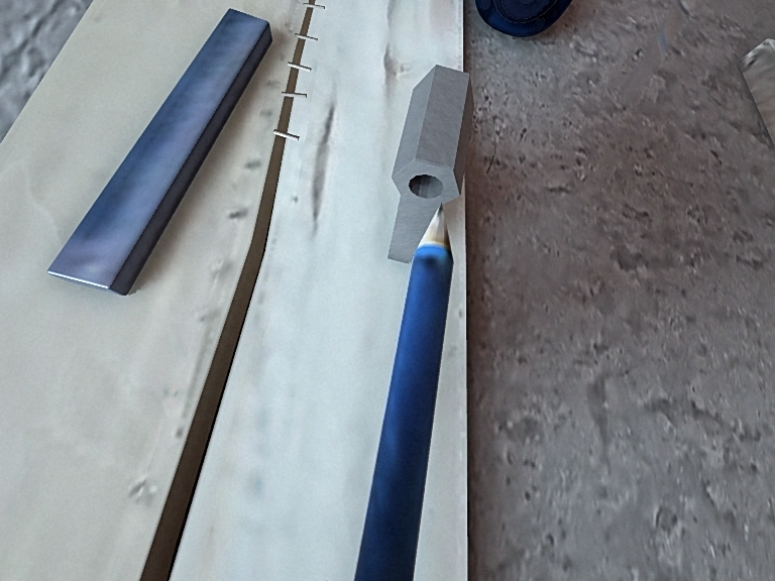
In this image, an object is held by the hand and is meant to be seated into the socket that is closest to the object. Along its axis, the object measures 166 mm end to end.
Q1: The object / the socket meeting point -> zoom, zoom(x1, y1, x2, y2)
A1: zoom(360, 150, 520, 310)
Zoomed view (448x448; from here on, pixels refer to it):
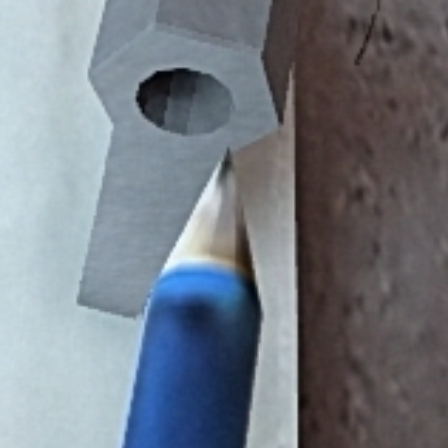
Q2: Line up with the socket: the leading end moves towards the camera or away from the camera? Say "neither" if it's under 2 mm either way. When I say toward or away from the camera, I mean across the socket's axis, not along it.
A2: towards
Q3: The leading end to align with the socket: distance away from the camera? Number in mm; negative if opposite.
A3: -2.6
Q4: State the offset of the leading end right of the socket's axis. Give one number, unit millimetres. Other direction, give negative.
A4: 4.2
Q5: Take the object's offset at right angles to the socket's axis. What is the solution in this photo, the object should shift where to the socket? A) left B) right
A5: A
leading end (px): (229, 146)
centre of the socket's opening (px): (184, 103)
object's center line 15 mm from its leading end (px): (204, 308)
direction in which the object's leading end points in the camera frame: [0.19, -0.92, 0.34]
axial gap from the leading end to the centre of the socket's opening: 1.4 mm
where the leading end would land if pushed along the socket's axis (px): (231, 131)
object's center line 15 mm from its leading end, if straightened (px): (200, 310)
